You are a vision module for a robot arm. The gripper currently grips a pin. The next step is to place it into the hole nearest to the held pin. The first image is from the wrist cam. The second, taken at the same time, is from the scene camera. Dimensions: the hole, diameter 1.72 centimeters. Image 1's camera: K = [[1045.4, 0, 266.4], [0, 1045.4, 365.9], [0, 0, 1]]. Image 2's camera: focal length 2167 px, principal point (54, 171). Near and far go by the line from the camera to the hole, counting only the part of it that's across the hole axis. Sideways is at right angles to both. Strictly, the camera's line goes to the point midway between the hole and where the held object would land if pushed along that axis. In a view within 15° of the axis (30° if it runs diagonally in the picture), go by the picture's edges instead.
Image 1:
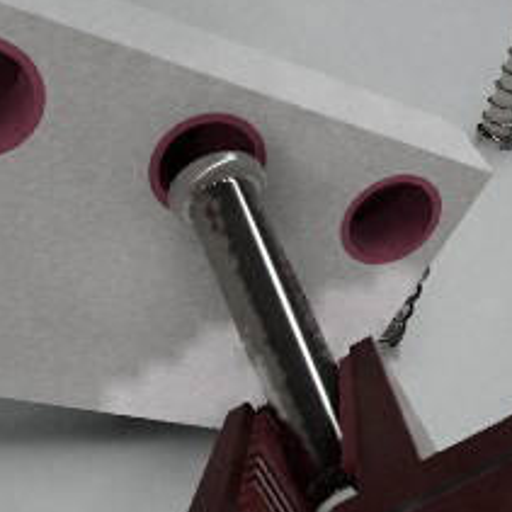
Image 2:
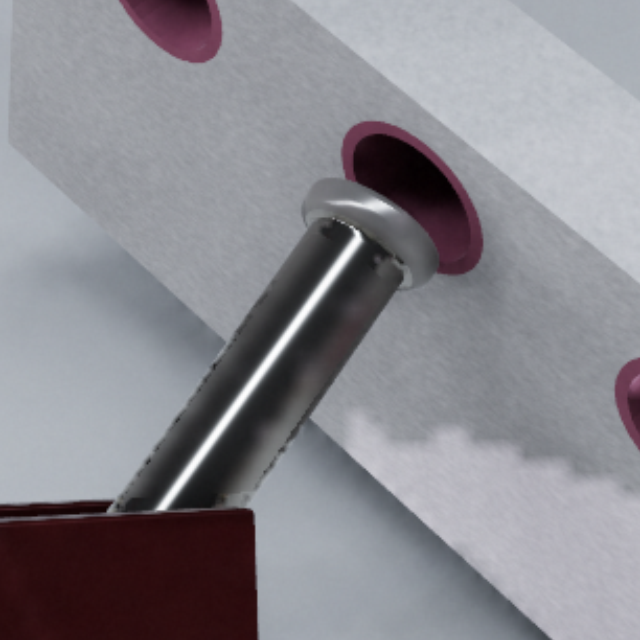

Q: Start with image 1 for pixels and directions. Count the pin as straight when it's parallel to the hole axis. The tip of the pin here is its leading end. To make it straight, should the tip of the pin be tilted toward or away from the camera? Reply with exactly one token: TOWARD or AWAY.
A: AWAY
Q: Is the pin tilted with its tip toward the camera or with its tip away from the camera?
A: It's tilted 16° with its tip toward the camera.
